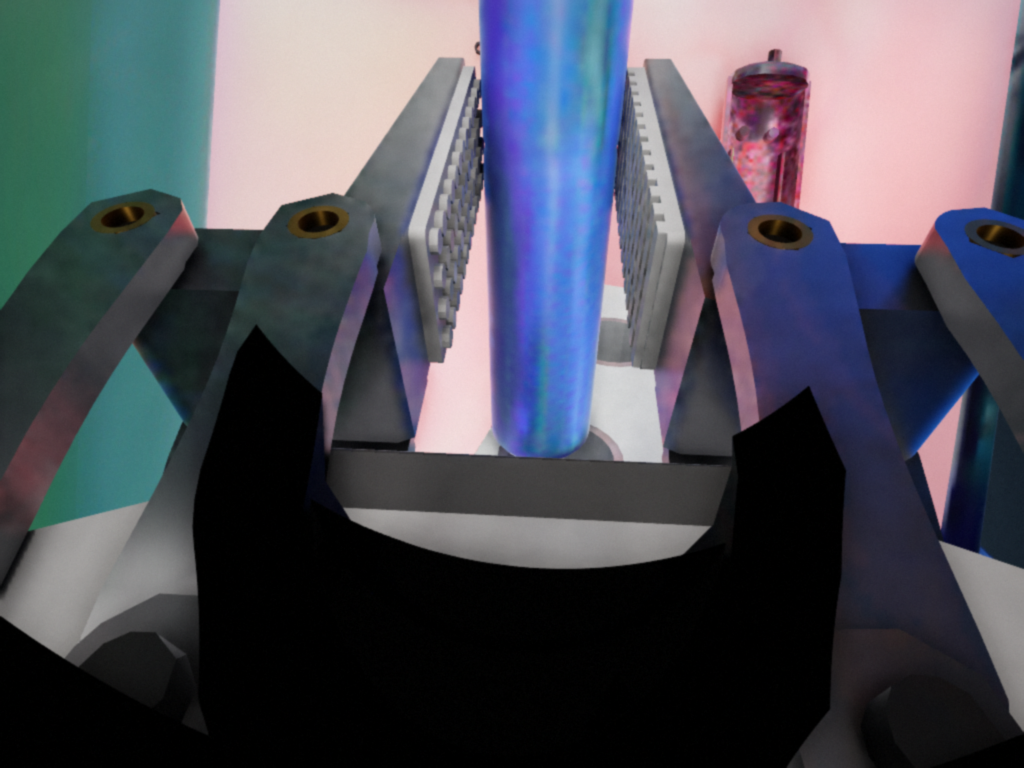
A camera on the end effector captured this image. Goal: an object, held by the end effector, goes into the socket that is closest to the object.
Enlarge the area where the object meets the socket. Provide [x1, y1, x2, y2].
[290, 0, 840, 550]
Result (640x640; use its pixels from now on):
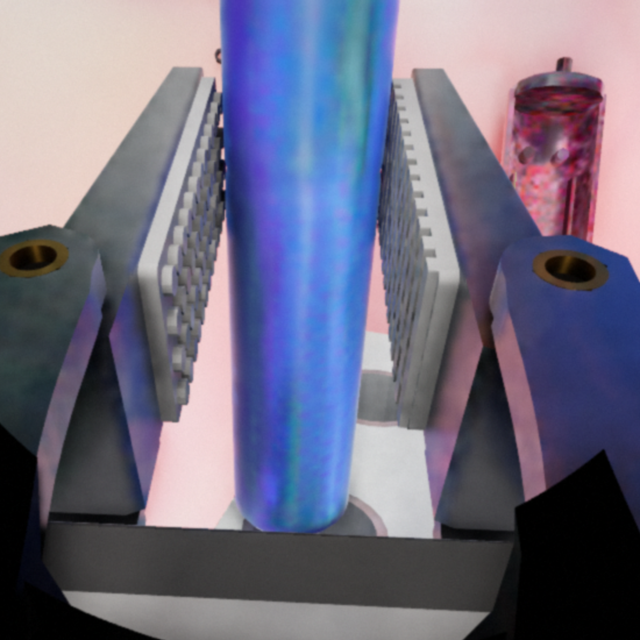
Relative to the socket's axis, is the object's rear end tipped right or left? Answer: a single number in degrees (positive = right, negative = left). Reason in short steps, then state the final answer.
Leading end at (291, 502)
50 mm back along its center line: (298, 291)
If it were straight, that would be at (302, 286)
The difference has a component of 3.0 px left
At about 5.66 px/mm, that's 3.0 / 5.66 = 0.5 mm
Its rear end leans asin(0.5 / 50) = 1° that way, so its leading end points right
Final answer: -1
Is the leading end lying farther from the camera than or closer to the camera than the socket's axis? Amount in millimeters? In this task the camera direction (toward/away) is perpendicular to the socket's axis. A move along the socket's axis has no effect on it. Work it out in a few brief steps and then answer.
Leading end at (291, 502), socket at (314, 531)
Gap along the axis ≈ 2.2 mm
Pushed straight in, it lands at (290, 510)
Its miss has a component of 19.4 px farther from the camera
Scale that way ≈ 3.03 px/mm
Offset = 19.4 / 3.03 = 6.4 mm
Final answer: Farther, 6.4 mm
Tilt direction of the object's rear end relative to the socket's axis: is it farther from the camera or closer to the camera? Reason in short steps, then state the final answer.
Leading end at (291, 502)
50 mm back along its center line: (298, 291)
If it were straight, that would be at (302, 286)
The difference has a component of 4.6 px closer to the camera
At about 2.19 px/mm, that's 4.6 / 2.19 = 2.1 mm
Its rear end leans asin(2.1 / 50) = 2° that way, so its leading end points farther from the camera
Final answer: Closer
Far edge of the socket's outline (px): (316, 492)
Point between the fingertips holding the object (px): (303, 154)
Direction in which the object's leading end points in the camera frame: [0.00, 0.79, 0.61]
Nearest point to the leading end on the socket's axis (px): (315, 523)
